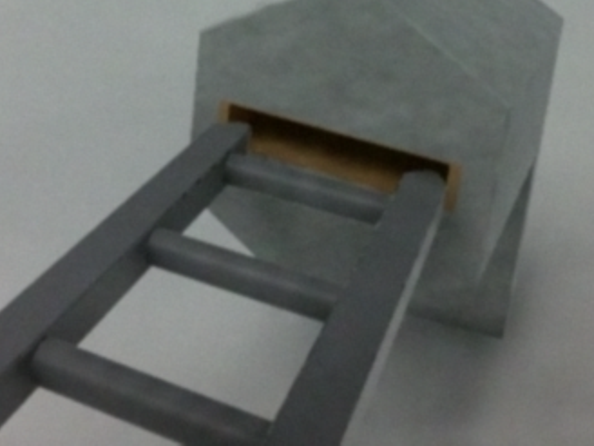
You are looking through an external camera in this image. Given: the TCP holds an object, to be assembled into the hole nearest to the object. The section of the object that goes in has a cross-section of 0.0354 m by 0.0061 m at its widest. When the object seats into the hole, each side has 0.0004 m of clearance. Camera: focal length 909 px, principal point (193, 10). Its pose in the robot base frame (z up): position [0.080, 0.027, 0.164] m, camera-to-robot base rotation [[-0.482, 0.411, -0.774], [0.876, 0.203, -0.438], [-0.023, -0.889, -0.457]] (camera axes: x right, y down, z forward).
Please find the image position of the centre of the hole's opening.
(330, 152)

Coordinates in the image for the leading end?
(334, 152)

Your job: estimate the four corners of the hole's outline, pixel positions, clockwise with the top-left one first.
(229, 103), (450, 164), (442, 207), (225, 142)

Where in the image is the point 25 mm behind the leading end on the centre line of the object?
(280, 224)

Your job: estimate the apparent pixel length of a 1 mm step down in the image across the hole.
6.0

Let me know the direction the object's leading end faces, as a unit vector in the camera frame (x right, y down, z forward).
[0.41, -0.23, 0.88]

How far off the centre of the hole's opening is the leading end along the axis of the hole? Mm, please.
2.8 mm

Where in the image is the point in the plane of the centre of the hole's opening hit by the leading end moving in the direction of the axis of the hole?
(340, 146)

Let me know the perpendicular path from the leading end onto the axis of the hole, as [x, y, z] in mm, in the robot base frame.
[0.3, -1.4, -1.5]

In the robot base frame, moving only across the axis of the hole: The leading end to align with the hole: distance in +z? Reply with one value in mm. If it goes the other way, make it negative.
-1.5

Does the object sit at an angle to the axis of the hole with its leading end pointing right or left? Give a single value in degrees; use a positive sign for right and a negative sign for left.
-4

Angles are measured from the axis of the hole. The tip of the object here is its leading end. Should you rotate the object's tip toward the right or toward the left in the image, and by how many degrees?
Toward the right, 4°

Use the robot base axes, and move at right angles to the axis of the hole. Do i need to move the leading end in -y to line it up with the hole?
yes

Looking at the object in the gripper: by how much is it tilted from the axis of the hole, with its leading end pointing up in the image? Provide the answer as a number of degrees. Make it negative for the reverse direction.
1

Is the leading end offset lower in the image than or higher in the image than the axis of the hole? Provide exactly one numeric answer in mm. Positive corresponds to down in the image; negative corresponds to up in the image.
-1.4

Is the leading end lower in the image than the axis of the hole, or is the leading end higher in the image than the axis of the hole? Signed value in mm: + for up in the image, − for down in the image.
1.4

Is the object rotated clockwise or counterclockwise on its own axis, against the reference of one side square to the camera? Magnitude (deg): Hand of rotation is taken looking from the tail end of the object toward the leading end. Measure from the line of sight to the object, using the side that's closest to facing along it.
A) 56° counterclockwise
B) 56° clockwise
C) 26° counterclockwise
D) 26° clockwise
C

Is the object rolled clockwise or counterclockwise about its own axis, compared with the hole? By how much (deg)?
0°

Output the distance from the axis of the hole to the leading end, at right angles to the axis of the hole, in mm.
2.1
